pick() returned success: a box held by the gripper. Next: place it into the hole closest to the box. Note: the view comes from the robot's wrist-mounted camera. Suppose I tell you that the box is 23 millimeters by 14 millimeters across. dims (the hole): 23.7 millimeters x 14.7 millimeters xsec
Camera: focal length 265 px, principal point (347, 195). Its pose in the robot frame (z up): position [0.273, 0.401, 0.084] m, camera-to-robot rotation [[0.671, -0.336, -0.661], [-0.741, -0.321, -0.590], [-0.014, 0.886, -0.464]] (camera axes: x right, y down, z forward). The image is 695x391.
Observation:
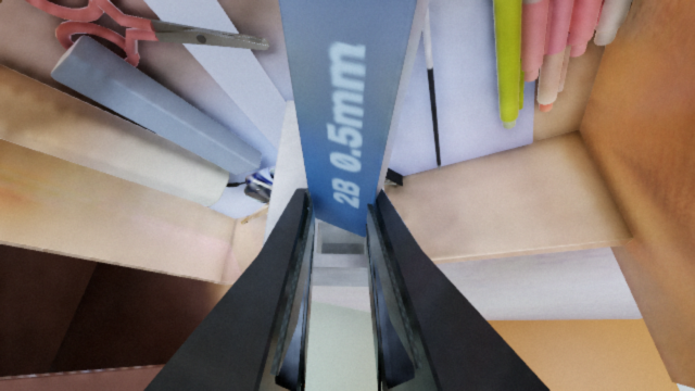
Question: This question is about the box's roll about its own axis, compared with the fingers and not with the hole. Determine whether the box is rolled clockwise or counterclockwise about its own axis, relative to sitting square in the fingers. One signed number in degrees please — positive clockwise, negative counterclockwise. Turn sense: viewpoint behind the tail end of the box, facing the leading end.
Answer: 24
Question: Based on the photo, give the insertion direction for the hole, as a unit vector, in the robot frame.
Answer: [-0.76, -0.65, 0.00]
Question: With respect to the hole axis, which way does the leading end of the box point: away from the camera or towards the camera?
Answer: Towards
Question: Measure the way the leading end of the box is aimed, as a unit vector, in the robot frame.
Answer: [-0.76, -0.64, 0.11]
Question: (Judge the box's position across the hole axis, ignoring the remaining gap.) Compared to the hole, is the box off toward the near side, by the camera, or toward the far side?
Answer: Toward the far side, 5.2 mm.
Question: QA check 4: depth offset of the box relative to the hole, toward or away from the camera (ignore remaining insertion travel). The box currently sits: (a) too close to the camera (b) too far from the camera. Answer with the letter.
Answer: b
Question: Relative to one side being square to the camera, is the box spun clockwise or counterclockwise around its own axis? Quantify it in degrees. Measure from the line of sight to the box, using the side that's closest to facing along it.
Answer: Clockwise, 21°
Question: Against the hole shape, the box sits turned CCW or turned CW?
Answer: CW
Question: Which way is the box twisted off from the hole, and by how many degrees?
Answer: Clockwise, 22°
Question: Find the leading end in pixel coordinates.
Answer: (345, 213)
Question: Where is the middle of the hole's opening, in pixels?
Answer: (344, 237)
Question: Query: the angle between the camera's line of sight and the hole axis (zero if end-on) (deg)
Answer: 19°
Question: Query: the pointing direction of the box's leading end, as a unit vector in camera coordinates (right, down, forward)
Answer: [-0.03, 0.55, 0.83]
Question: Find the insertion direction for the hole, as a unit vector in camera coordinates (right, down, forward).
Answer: [-0.03, 0.46, 0.89]
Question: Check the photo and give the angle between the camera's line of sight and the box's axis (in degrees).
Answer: 30°
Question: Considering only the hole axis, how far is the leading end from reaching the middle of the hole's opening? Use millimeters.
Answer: 14.6 mm
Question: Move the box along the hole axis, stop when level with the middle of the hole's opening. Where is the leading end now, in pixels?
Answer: (344, 226)
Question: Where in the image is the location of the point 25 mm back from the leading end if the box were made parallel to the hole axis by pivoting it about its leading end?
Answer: (347, 182)
